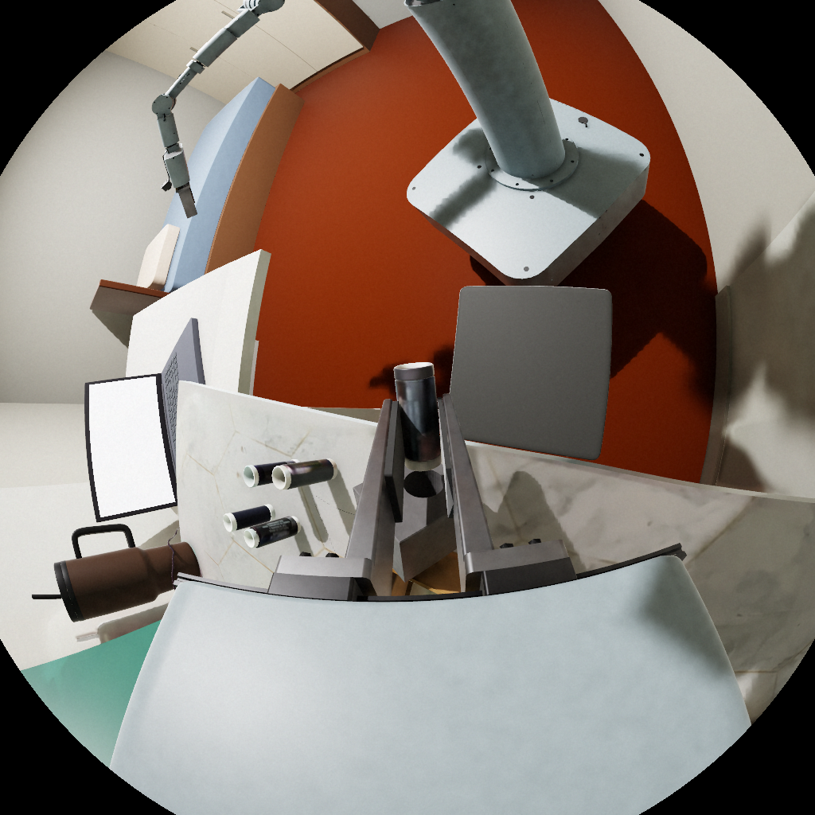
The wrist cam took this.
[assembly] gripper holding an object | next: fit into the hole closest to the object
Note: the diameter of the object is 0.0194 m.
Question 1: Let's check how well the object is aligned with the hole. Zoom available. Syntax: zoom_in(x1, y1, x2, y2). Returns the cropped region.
zoom_in(290, 310, 500, 520)
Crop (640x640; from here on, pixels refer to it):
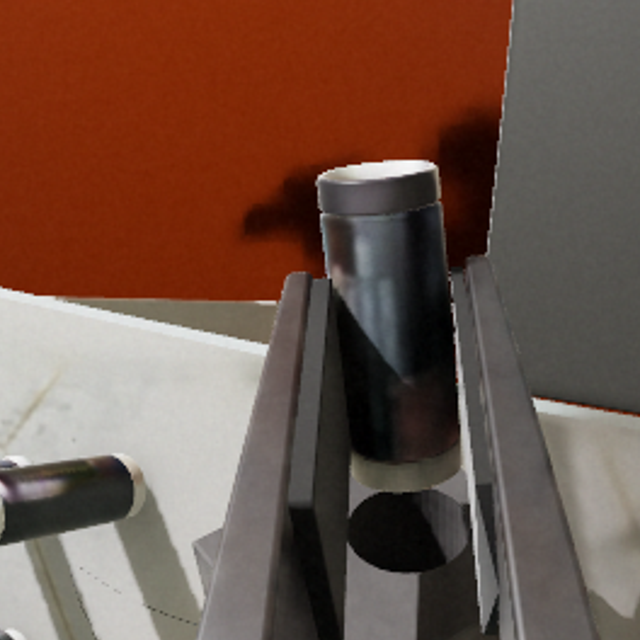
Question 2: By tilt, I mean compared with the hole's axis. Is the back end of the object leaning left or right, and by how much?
Left, 3.2°
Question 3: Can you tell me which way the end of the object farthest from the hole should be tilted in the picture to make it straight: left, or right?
Right
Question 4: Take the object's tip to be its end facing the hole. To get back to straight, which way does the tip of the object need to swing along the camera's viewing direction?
Away from the camera
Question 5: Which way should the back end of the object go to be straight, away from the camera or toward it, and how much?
Toward the camera, 15.9 degrees.
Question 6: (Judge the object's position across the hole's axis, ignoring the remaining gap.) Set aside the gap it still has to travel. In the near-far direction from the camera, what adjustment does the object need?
Move it farther from the camera.
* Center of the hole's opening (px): [408, 527]
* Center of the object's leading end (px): [407, 468]
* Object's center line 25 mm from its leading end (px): [393, 330]
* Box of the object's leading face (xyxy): [351, 444, 462, 493]
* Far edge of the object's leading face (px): [407, 445]
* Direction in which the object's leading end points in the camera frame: [0.11, 0.96, 0.27]
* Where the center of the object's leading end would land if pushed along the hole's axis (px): [409, 537]
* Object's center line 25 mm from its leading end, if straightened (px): [402, 349]
